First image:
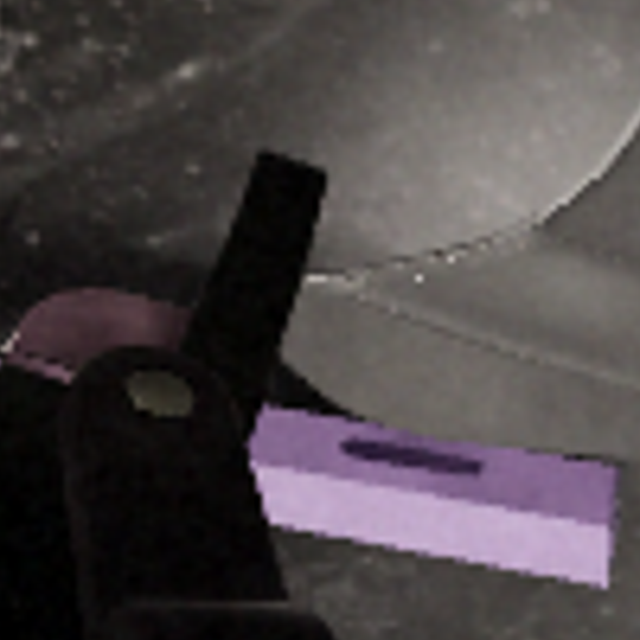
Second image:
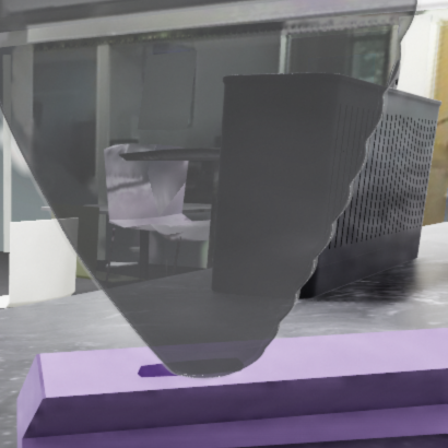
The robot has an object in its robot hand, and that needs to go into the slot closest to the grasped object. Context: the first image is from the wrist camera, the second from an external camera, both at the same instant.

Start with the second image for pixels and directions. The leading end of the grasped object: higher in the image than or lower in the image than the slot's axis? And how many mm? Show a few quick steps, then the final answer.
Leading end at (216, 376), slot at (190, 367)
Gap along the axis ≈ 3.2 mm
Pushed straight in, it lands at (211, 382)
Its miss has a component of 13.5 px down in the image
Scale that way ≈ 4.36 px/mm
Offset = 13.5 / 4.36 = 3.1 mm
Answer: lower, 3.1 mm
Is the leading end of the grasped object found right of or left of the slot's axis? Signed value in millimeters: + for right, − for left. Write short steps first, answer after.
Leading end at (216, 376), slot at (190, 367)
Gap along the axis ≈ 3.2 mm
Pushed straight in, it lands at (211, 382)
Its miss has a component of 19.1 px right
Scale that way ≈ 4.47 px/mm
Offset = 19.1 / 4.47 = 4.3 mm
Answer: 4.3
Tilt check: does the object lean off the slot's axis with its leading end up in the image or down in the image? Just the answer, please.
down
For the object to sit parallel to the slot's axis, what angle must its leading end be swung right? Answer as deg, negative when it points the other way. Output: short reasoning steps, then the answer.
Leading end at (216, 376)
50 mm back along its center line: (211, 229)
If it were straight, that would be at (324, 269)
The difference has a component of 99.8 px left
At about 5.9 px/mm, that's 99.8 / 5.9 = 16.9 mm
Its tail end leans asin(16.9 / 50) = 20° that way, so its leading end points right
Answer: -20
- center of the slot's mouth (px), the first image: (411, 458)
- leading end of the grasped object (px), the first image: (392, 425)
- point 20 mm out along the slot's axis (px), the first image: (400, 409)
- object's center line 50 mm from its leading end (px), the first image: (456, 381)
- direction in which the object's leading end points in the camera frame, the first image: [-0.22, 0.38, 0.90]
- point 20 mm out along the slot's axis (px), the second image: (223, 331)
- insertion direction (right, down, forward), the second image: [-0.15, 0.37, 0.92]
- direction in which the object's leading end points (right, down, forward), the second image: [0.20, 0.50, 0.84]
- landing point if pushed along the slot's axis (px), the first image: (394, 432)
